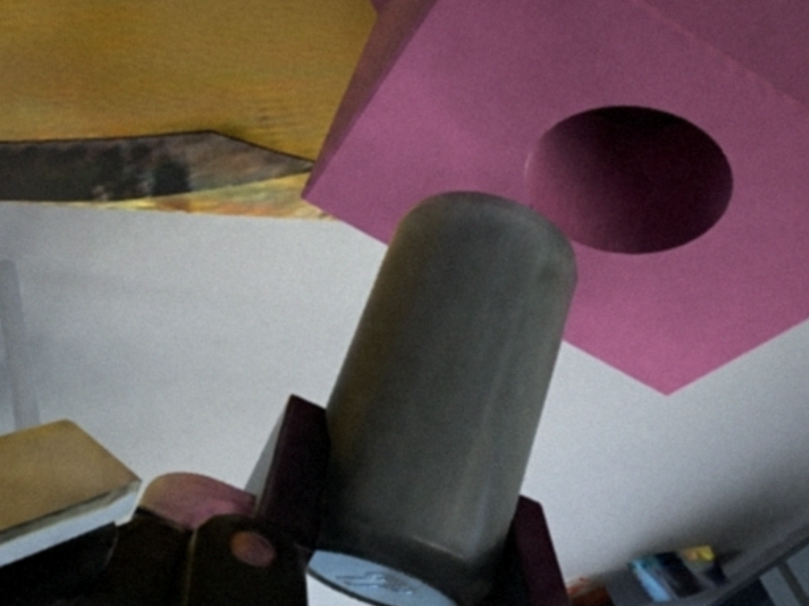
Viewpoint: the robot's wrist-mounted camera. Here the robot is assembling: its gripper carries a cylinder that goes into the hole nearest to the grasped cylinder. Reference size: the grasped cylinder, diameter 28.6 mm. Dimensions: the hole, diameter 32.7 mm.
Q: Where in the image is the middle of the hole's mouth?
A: (625, 186)
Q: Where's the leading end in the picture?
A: (487, 249)
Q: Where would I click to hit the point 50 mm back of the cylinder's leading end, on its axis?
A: (386, 554)
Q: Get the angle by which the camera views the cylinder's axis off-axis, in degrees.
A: 56°
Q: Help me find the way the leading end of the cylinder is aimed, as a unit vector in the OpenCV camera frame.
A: [0.32, -0.85, 0.42]
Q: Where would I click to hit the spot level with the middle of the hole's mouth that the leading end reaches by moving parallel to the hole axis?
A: (514, 154)
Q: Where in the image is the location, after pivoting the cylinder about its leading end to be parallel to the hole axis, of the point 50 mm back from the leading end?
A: (405, 546)
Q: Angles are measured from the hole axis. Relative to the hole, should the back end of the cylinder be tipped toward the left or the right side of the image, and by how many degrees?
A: Toward the right side, 3 degrees
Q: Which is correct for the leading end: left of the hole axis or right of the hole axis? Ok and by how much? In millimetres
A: Left, 18 mm
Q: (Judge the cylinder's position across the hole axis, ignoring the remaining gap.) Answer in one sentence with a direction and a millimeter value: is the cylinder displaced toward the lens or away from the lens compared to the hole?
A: It is displaced 2 mm toward the lens.
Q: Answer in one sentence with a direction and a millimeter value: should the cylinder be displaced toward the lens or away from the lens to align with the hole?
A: It should be displaced 2 mm away from the lens.
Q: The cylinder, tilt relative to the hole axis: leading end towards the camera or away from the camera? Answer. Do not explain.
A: Towards
